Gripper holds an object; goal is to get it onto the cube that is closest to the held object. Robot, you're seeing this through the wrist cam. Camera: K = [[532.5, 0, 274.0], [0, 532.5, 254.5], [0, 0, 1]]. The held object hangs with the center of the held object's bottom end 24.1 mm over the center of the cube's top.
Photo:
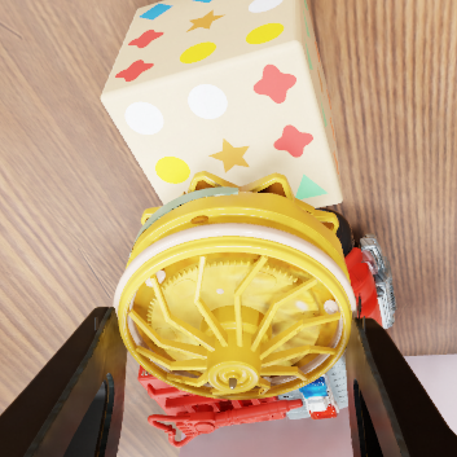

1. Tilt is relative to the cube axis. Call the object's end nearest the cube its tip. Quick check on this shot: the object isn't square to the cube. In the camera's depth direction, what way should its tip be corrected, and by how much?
Toward the camera, 6°
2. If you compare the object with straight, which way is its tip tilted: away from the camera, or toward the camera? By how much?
Away from the camera, 6 degrees
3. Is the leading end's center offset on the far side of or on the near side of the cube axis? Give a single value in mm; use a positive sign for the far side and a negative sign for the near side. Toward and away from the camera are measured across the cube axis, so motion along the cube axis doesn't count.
11
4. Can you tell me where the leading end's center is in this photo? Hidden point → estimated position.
[240, 254]
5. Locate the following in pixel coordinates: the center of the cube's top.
[232, 156]
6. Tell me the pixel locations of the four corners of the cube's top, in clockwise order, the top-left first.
[97, 98], [300, 40], [345, 204], [182, 239]
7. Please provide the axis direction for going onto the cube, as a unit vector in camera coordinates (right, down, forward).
[0.00, -0.73, 0.68]
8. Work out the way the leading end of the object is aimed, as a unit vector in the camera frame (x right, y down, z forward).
[-0.01, -0.65, 0.76]
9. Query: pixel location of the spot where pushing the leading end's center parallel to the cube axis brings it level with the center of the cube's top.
[244, 190]
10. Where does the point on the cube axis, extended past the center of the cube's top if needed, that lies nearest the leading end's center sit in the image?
[226, 221]
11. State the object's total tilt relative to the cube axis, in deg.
6
